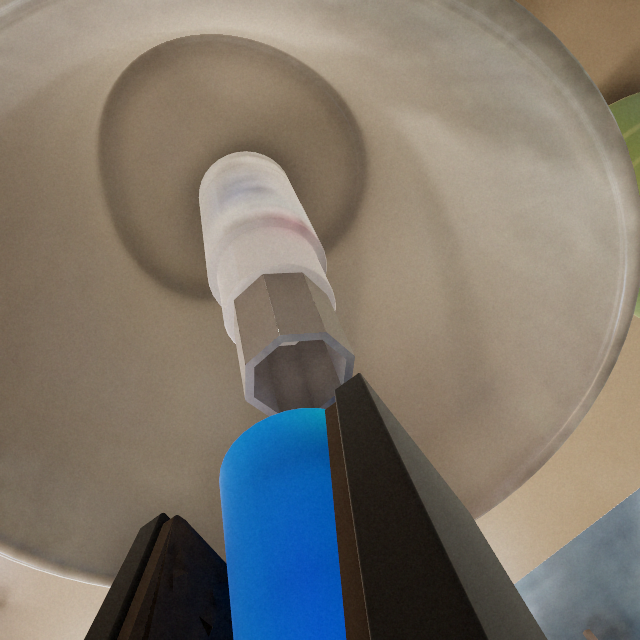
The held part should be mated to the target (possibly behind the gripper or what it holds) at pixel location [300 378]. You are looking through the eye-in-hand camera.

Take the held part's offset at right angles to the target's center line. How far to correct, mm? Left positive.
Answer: -4.1 mm
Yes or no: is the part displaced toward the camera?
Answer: No
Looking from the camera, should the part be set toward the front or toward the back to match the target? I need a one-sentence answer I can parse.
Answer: It should be set toward the front.
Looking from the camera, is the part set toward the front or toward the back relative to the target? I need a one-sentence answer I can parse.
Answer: It is set toward the back.
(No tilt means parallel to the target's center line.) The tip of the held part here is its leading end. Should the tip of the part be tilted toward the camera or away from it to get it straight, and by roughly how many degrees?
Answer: Toward the camera, 4°
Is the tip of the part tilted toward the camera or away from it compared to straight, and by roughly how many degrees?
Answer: Away from the camera, 4°
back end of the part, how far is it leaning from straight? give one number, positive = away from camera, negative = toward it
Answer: -4°
